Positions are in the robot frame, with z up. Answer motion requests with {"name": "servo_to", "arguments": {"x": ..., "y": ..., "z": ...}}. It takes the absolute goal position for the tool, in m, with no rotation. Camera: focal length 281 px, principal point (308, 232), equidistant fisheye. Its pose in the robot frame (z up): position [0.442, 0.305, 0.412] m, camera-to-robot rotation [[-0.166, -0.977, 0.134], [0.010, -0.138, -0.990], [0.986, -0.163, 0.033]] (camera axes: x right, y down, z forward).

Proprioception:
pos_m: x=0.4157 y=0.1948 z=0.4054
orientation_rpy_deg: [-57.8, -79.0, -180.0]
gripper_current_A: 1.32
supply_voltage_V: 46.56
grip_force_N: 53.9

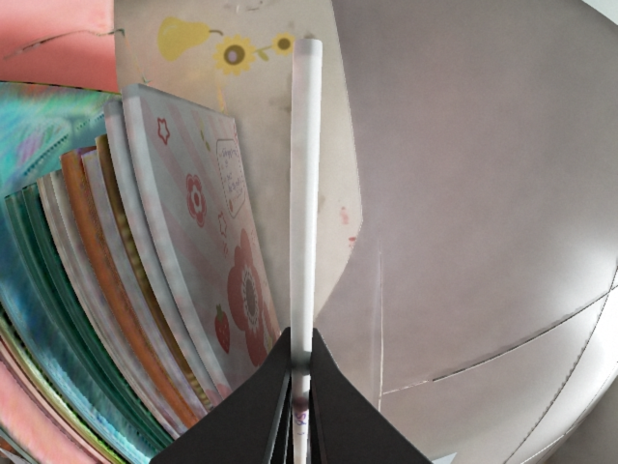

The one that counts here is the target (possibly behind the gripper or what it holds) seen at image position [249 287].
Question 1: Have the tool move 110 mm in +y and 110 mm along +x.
{"name": "servo_to", "arguments": {"x": 0.5257, "y": 0.3048, "z": 0.4054}}
